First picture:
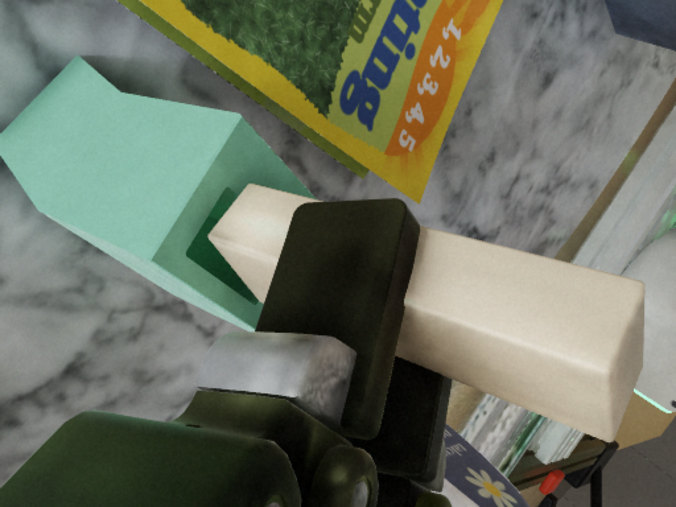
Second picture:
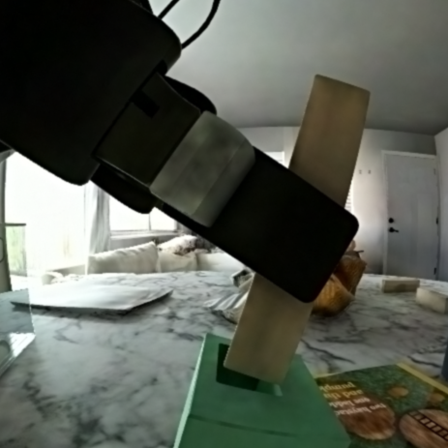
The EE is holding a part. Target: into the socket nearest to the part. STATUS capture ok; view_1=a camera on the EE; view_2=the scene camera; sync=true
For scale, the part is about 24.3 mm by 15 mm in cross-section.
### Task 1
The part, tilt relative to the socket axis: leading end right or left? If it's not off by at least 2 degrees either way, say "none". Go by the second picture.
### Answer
none

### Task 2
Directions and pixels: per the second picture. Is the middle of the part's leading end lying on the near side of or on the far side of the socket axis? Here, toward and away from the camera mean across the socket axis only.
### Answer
far side

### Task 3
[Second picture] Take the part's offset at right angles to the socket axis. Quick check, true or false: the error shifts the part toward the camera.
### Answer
False

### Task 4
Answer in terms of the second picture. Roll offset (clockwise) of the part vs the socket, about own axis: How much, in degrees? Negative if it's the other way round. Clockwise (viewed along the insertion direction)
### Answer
10

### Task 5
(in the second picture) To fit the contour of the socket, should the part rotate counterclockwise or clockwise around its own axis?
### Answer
counterclockwise

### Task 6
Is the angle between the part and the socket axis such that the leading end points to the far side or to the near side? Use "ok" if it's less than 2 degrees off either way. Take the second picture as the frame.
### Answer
ok

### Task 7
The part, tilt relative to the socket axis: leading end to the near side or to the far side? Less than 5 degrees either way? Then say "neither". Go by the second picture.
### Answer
neither

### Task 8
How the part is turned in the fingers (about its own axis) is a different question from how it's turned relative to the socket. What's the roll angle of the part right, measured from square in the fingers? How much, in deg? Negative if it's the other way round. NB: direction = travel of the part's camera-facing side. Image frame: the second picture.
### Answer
-8

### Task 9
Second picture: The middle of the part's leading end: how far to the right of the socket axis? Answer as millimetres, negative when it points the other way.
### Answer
2

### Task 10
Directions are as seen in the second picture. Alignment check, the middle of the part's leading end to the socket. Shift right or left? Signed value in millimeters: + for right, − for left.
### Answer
-2

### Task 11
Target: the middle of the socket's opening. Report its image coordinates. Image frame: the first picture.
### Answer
[242, 249]

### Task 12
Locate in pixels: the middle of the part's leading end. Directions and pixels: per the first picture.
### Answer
[254, 244]

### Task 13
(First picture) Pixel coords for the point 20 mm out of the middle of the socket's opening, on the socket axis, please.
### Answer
[309, 274]

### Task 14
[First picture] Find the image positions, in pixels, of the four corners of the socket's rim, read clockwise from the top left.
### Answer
[227, 185], [290, 244], [255, 306], [184, 254]

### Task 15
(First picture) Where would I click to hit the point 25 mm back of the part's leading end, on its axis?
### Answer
[345, 274]

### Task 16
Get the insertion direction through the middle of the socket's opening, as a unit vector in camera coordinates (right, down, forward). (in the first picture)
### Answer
[-0.76, -0.25, 0.59]

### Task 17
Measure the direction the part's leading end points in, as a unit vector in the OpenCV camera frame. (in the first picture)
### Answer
[-0.78, -0.24, 0.58]

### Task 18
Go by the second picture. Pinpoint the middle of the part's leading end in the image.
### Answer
[255, 358]

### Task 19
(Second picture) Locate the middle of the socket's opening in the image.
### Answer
[246, 366]

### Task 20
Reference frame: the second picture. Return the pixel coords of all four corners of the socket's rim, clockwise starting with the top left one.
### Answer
[218, 342], [268, 354], [282, 396], [215, 382]

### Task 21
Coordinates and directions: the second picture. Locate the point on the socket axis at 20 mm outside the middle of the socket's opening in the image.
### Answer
[268, 300]

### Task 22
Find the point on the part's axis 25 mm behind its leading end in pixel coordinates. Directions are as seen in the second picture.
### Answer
[285, 275]

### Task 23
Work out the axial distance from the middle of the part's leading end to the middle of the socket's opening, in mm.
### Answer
3

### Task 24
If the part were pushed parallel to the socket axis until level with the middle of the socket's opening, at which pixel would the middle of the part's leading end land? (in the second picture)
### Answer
[252, 367]

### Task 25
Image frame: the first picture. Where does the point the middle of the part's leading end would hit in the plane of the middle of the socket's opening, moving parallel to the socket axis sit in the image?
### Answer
[245, 241]
